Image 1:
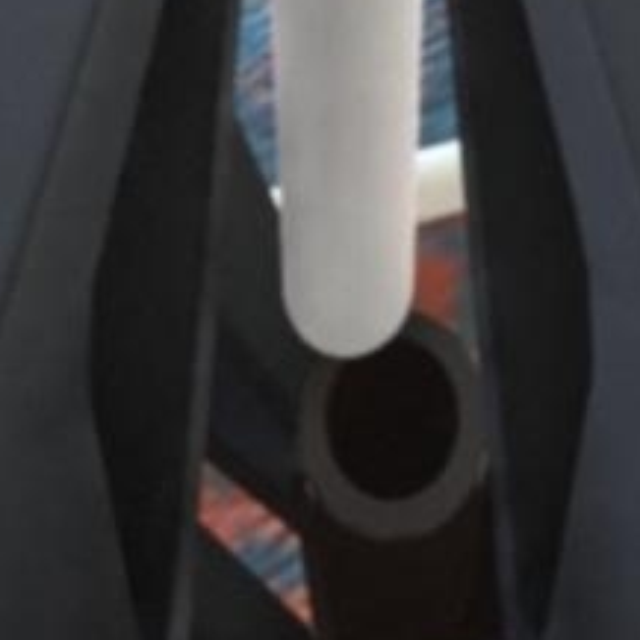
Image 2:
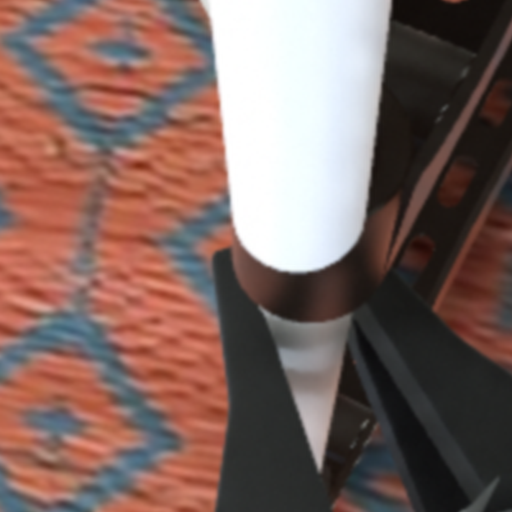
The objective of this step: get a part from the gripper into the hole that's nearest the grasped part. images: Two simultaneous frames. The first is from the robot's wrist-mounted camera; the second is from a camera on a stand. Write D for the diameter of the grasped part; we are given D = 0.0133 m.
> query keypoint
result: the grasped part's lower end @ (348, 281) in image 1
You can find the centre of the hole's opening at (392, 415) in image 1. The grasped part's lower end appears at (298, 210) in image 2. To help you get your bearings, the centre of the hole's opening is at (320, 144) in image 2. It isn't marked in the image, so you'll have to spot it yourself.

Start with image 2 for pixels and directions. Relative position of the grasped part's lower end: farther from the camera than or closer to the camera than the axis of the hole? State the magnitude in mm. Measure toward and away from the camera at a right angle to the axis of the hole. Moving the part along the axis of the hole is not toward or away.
10 mm closer

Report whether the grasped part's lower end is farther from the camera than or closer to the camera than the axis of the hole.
closer

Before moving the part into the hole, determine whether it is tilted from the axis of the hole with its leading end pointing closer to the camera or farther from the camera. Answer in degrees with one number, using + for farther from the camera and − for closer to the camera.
1

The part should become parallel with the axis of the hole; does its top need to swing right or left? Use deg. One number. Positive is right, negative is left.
1
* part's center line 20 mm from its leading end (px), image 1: (347, 171)
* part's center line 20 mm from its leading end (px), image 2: (298, 141)
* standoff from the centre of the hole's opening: 6 mm
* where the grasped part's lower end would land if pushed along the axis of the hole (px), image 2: (296, 230)
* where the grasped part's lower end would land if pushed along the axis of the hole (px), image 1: (349, 311)

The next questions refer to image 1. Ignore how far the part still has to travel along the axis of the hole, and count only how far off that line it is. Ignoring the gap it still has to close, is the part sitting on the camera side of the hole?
No

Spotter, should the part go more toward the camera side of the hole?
Yes
